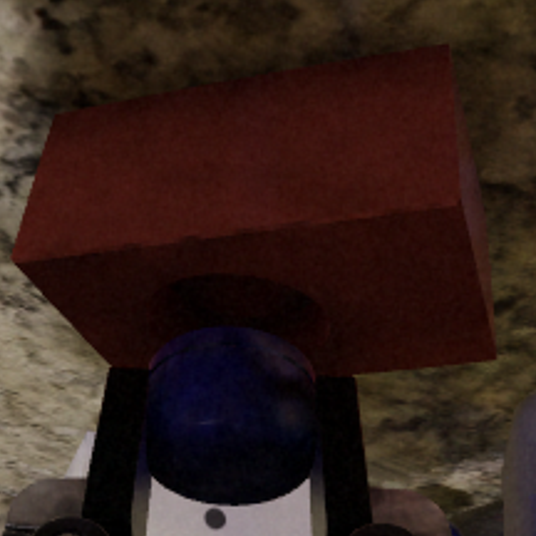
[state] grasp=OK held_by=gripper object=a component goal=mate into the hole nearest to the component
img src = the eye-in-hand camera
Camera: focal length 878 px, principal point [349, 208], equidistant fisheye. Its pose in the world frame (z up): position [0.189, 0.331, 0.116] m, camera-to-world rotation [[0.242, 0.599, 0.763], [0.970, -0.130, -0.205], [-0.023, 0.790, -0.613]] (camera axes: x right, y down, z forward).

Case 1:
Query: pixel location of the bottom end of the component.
[231, 381]
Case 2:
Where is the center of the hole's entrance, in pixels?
[237, 324]
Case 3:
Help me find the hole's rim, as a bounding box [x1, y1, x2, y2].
[146, 273, 329, 367]
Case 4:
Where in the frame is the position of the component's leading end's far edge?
[227, 429]
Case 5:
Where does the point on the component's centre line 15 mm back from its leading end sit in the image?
[228, 450]
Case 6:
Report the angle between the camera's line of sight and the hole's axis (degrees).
60.3 degrees
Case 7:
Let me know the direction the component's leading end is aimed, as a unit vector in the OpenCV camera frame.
[-0.06, -0.65, 0.76]
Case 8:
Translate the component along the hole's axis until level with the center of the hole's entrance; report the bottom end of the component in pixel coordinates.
[236, 333]
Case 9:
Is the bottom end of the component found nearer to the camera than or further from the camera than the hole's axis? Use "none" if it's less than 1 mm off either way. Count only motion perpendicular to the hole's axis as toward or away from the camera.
further
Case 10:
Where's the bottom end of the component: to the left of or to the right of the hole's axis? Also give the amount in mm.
0.0 mm
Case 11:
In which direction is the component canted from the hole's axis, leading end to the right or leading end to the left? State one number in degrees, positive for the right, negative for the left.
-2.9
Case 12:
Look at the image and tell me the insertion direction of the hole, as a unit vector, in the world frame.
[0.00, 0.00, -1.00]
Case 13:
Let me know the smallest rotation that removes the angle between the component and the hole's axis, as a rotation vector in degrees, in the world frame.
[7, 10, 0]
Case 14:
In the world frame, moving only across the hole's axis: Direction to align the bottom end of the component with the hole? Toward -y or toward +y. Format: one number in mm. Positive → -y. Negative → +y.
-1.5
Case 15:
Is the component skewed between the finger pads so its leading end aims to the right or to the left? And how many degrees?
right, 0.2 degrees
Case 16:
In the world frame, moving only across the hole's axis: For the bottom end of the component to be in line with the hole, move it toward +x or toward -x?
-x
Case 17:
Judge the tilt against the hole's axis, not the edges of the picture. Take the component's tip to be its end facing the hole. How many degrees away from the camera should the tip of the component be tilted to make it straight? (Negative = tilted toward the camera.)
-12.1°
